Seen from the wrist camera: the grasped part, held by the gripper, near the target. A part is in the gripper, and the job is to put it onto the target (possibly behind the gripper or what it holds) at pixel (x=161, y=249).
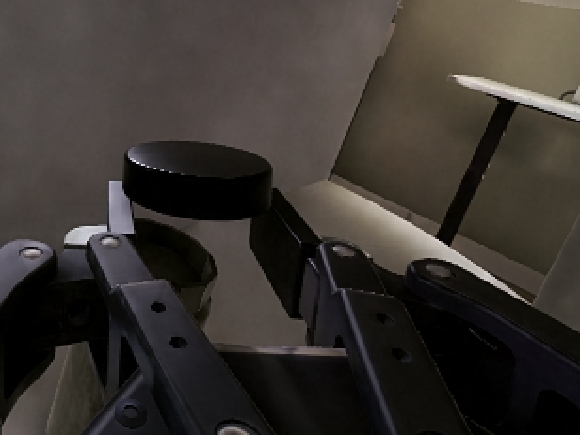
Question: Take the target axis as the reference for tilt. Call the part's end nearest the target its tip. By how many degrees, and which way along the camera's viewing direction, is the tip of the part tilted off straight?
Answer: 4° toward the camera
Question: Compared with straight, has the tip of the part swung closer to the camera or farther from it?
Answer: closer
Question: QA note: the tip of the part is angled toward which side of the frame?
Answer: Right
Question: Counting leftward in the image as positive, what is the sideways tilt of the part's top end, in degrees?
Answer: 14°
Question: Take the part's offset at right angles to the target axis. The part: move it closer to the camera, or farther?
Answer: Farther
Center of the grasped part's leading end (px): [194, 193]
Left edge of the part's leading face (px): [123, 184]
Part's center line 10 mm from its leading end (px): [196, 162]
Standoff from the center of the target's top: 27 mm
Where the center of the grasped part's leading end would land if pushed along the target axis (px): [169, 267]
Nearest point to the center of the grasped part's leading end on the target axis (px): [184, 179]
